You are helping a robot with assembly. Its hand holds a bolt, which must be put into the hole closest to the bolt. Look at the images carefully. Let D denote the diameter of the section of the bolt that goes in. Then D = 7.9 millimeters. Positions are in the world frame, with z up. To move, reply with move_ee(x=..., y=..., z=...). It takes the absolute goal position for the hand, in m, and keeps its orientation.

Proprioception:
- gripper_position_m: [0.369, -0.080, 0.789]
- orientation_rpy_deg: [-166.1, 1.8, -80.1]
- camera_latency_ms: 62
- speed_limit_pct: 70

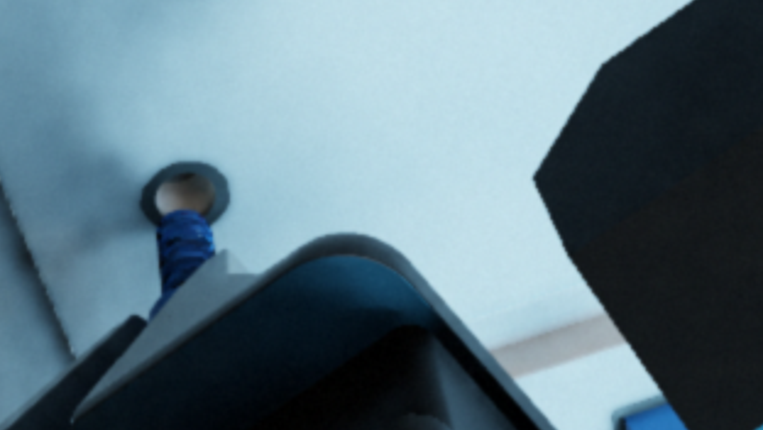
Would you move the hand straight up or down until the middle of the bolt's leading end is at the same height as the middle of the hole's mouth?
move_ee(x=0.369, y=-0.080, z=0.783)
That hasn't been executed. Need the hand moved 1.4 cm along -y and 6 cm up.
move_ee(x=0.369, y=-0.094, z=0.849)
